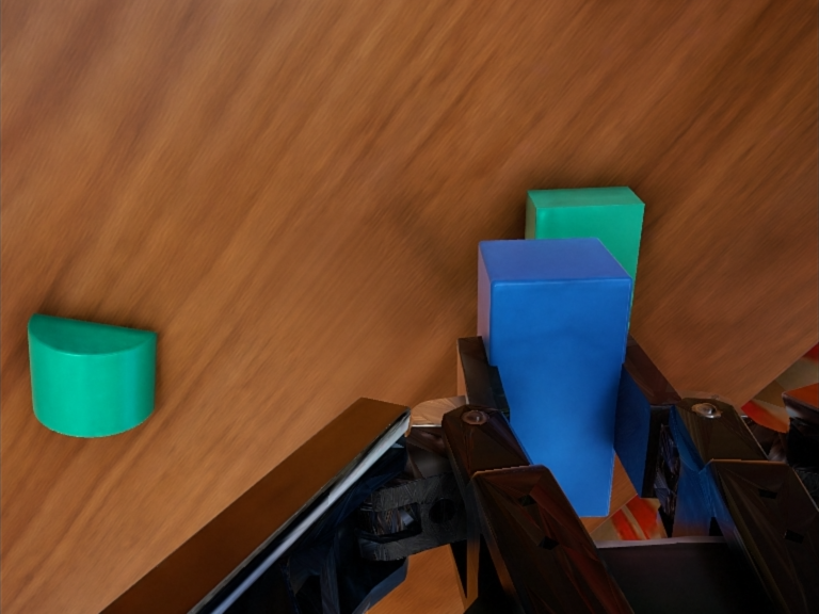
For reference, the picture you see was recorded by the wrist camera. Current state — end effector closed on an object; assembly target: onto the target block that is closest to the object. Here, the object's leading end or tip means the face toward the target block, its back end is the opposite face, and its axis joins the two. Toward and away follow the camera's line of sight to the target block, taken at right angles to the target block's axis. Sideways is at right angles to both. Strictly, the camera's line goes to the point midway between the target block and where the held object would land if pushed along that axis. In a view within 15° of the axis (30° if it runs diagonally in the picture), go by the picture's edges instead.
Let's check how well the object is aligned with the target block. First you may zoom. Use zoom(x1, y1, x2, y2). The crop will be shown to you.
zoom(290, 50, 710, 470)
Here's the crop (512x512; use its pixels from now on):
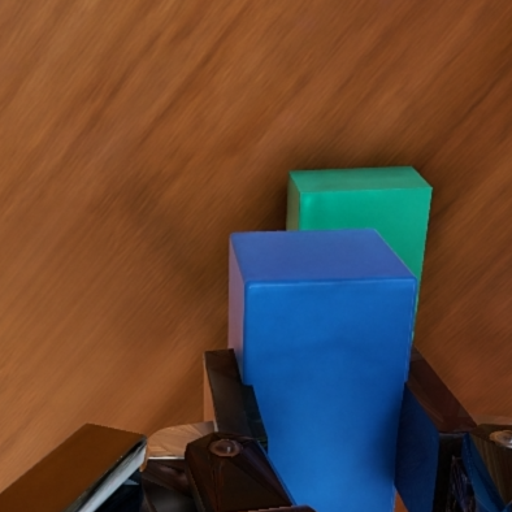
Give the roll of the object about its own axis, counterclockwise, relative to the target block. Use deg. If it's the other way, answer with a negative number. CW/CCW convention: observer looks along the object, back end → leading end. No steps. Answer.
-1
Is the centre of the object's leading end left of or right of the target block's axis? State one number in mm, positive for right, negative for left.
-15.8
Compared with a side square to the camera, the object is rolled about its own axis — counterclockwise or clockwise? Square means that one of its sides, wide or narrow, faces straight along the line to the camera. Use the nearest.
clockwise
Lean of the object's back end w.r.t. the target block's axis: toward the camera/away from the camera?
toward
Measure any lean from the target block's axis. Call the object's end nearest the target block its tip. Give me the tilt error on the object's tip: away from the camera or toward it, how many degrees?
Away from the camera, 6°
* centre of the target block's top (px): (355, 316)
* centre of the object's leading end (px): (296, 365)
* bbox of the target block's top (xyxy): [287, 186, 433, 428]
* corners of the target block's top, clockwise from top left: (299, 192), (433, 186), (403, 423), (287, 428)
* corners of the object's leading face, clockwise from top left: (228, 230), (376, 226), (355, 484), (225, 487)
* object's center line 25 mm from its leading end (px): (319, 424)
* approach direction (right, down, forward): [-0.02, -0.47, 0.88]
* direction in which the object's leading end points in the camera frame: [-0.01, -0.38, 0.93]
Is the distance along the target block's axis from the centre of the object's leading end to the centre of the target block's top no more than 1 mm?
no
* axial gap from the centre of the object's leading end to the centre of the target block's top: 17.8 mm
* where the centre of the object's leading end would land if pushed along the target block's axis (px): (282, 324)
